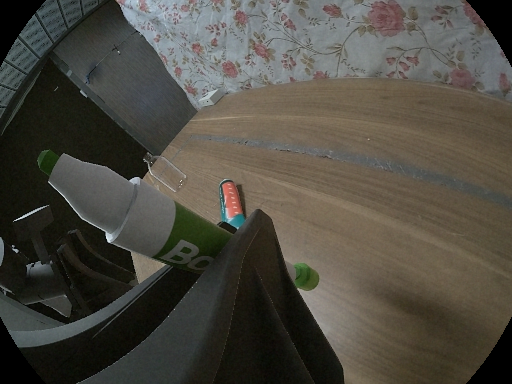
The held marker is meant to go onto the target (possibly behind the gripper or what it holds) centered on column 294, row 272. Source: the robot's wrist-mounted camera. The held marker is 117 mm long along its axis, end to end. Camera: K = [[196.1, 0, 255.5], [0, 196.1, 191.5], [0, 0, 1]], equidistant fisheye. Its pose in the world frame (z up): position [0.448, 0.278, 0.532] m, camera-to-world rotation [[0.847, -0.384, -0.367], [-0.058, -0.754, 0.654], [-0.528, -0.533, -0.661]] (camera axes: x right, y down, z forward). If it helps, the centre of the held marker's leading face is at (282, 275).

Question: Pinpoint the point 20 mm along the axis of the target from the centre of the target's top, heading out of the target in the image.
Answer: (281, 265)
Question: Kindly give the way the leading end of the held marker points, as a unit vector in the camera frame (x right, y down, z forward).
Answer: [0.52, 0.48, 0.71]
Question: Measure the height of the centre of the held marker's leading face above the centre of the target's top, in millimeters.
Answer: 10.9 mm
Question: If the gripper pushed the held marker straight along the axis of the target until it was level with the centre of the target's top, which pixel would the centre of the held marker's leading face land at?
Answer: (289, 278)
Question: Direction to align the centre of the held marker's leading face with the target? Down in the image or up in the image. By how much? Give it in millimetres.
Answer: up, 4.9 mm
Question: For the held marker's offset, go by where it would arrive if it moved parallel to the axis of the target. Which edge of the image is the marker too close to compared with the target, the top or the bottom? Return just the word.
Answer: bottom
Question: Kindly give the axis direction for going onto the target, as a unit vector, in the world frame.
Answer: [0.00, 0.00, -1.00]
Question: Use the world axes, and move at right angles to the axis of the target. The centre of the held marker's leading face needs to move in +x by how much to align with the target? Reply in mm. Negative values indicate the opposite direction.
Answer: 3.9
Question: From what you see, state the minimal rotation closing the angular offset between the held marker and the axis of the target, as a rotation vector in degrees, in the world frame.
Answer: [-4, 0, 0]
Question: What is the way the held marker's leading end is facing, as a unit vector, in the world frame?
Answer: [0.00, 0.07, -1.00]
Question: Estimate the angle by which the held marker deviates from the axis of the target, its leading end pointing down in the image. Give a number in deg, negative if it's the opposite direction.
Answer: -3
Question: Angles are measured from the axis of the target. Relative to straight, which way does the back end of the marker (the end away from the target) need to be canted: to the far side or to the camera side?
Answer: Far side
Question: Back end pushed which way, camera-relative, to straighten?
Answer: Away from the camera.
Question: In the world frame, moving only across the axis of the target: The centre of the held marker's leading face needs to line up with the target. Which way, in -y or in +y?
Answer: +y
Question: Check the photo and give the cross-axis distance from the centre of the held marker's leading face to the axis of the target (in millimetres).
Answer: 5.0 mm
